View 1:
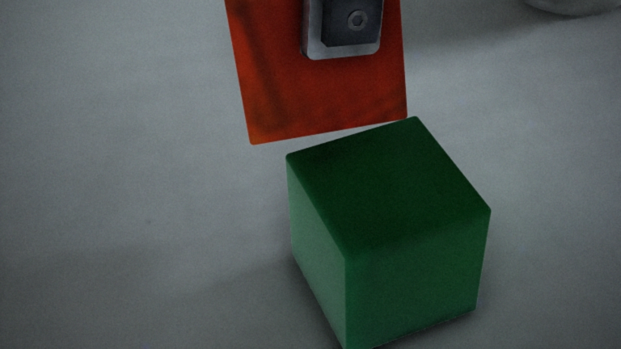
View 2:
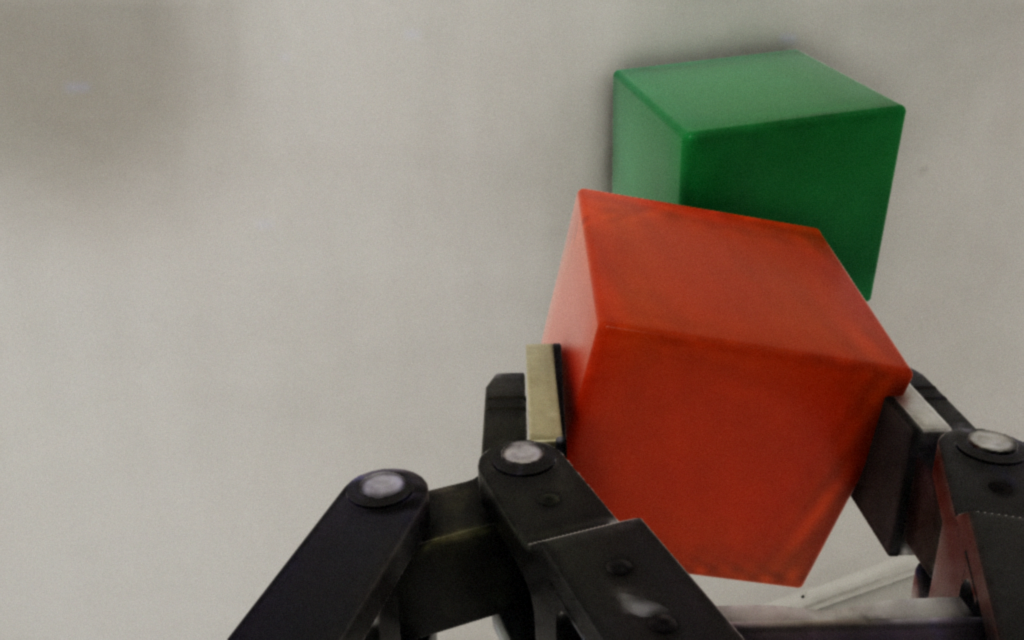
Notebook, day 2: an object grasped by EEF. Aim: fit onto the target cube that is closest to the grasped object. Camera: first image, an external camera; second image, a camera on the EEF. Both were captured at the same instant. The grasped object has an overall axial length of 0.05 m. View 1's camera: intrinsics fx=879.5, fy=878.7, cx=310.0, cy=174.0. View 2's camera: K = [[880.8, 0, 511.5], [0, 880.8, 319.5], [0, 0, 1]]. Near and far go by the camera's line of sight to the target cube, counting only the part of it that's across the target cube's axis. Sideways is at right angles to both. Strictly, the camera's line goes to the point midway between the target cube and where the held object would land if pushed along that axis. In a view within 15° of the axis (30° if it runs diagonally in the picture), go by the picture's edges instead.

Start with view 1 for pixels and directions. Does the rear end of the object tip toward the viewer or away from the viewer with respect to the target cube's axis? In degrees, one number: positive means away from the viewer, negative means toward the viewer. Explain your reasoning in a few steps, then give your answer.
Leading end at (318, 97)
10 mm back along its center line: (314, 70)
If it were straight, that would be at (317, 73)
The difference has a component of 3.4 px away from the viewer
At about 1.88 px/mm, that's 3.4 / 1.88 = 1.8 mm
Its rear end leans asin(1.8 / 10) = 10° that way, so its leading end points toward the viewer
So: +10
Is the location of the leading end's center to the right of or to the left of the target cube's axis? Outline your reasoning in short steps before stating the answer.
Leading end at (318, 97), target cube at (384, 179)
Gap along the axis ≈ 12.8 mm
Pushed straight on, it lands at (319, 127)
Its miss has a component of 65.4 px to the left
Scale that way ≈ 3.06 px/mm
Offset = 65.4 / 3.06 = 21.4 mm
So: Left
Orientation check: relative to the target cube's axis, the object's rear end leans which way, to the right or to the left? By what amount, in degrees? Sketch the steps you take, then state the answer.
Leading end at (318, 97)
10 mm back along its center line: (314, 70)
If it were straight, that would be at (317, 73)
The difference has a component of 2.8 px to the left
At about 3.11 px/mm, that's 2.8 / 3.11 = 0.9 mm
Its rear end leans asin(0.9 / 10) = 5° that way, so its leading end points to the right
So: 5° left
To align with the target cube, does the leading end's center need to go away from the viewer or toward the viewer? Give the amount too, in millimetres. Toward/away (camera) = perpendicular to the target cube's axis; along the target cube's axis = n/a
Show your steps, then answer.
View 1: leading end at (318, 97), target cube at (384, 179)
View 2: leading end at (666, 311), target cube at (786, 226)
Let g be the gap along the axis, d the offset away from view 1's camera, and s the offset to the right in view 1
s ≈ -21.4 mm
In view 1 it looks 26.3 mm out along the axis: 0.72 g + 0.69 d + 0.04 s = 26.3
In view 2 it looks -5.4 mm out along the axis: 0.62 g - 0.74 d - 0.27 s = -5.4
Solving: g = 12.9 mm, d = 25.9 mm
So: 25.9 mm toward
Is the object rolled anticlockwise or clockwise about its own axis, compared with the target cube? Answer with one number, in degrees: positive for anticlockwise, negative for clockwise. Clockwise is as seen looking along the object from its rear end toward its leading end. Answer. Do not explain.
-13
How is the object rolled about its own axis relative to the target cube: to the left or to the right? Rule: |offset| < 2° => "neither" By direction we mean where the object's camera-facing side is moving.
Left
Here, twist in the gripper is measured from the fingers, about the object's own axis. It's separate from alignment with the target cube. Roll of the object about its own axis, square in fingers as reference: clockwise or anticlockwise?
Clockwise
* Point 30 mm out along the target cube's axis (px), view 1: (387, 106)
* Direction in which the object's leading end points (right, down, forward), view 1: [0.12, 0.84, 0.54]
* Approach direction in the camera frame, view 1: [0.03, 0.72, 0.69]
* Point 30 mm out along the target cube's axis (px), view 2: (858, 291)
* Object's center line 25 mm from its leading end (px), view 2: (686, 381)
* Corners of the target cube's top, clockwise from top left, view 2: (683, 134), (910, 105), (873, 304), (673, 336)
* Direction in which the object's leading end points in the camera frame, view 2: [0.00, -0.53, 0.85]
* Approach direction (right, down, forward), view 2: [-0.20, -0.51, 0.84]
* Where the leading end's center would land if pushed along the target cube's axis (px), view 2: (646, 282)
